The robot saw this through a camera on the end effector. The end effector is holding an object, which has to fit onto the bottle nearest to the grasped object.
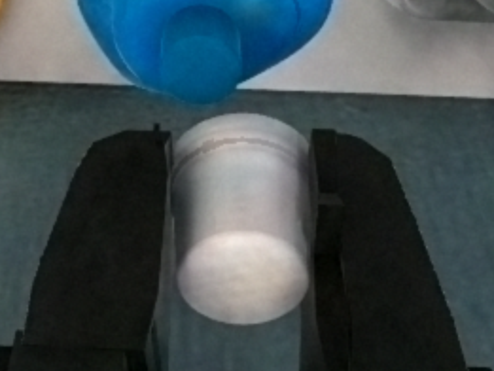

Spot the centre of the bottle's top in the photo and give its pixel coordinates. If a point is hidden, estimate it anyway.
(200, 72)
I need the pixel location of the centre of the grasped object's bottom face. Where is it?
(241, 172)
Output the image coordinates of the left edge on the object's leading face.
(166, 173)
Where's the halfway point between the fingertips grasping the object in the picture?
(243, 161)
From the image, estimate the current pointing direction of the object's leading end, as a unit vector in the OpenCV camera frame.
[0.03, -0.58, 0.81]
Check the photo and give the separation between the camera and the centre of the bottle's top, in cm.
15.1 cm
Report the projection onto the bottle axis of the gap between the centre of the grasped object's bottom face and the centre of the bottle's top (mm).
24.6 mm
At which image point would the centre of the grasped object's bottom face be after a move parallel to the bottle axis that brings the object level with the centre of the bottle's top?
(236, 89)
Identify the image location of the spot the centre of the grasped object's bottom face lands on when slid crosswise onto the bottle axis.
(200, 154)
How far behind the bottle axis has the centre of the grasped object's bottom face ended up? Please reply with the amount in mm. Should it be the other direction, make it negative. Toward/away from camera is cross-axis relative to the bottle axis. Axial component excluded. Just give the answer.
+4.1
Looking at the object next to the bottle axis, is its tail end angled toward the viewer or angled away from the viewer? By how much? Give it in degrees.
0 degrees
